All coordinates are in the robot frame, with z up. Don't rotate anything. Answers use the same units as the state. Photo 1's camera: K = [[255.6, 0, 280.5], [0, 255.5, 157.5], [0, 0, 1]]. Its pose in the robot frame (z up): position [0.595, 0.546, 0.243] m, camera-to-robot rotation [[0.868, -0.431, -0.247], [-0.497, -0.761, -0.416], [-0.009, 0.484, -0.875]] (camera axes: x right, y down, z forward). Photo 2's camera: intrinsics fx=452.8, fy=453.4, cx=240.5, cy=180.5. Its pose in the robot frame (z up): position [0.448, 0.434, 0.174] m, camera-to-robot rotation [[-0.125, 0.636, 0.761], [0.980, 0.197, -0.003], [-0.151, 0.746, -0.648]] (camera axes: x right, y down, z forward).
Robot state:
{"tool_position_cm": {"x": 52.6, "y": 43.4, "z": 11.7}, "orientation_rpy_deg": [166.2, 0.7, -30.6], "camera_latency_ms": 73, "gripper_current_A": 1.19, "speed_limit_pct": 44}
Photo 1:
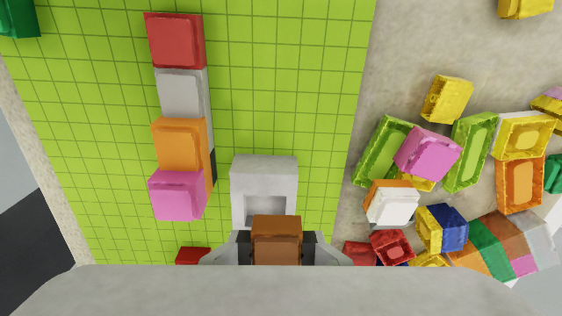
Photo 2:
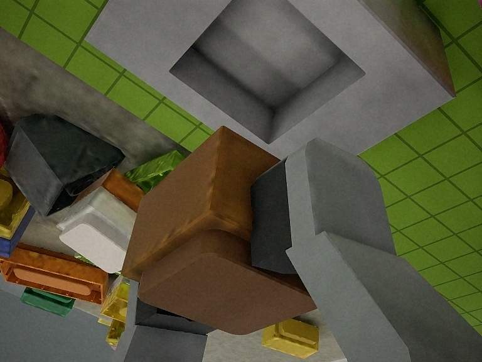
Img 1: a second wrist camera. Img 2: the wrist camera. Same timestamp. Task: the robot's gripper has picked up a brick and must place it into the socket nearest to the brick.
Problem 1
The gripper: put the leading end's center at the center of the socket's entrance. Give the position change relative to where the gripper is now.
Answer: {"x": -1.2, "y": 0.0, "z": -2.9}

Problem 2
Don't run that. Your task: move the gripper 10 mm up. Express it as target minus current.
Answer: {"x": 0.0, "y": 0.0, "z": 1.0}

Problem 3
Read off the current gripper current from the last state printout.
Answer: 1.19 A
